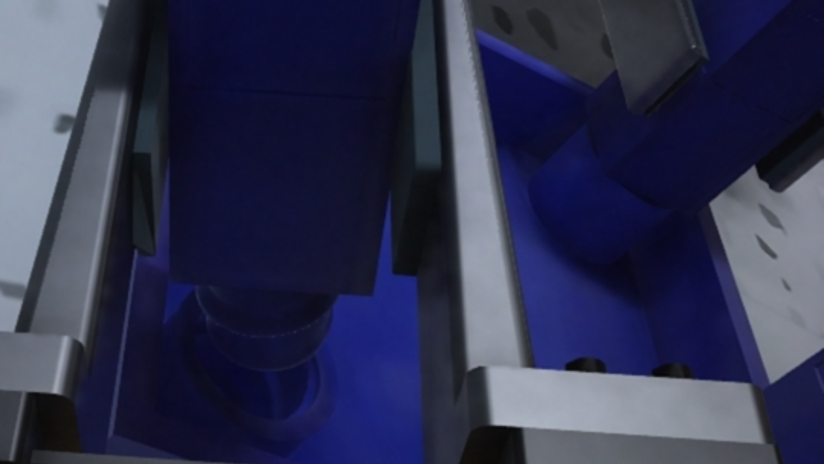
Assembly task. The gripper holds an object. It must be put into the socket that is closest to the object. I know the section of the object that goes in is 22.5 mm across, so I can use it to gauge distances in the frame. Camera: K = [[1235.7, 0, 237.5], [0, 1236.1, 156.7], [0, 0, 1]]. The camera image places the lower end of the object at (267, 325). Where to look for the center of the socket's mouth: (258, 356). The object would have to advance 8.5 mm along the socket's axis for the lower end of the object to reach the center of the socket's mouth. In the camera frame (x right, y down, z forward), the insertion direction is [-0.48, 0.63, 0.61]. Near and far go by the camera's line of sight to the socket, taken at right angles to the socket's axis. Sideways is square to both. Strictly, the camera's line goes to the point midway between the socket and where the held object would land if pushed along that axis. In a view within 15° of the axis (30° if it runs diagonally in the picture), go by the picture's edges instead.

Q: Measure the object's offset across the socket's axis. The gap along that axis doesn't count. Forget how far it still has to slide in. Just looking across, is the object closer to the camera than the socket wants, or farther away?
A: closer
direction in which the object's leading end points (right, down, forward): [-0.03, 0.74, 0.67]
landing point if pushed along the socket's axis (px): (242, 351)

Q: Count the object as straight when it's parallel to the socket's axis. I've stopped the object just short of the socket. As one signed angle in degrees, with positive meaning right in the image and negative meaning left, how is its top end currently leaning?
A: -23°

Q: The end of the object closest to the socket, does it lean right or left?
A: It leans right.
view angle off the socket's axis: 46°
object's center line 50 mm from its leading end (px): (284, 96)
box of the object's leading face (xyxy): [206, 279, 327, 373]
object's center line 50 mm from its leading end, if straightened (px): (439, 135)

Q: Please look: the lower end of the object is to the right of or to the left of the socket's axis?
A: left
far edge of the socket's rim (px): (291, 320)
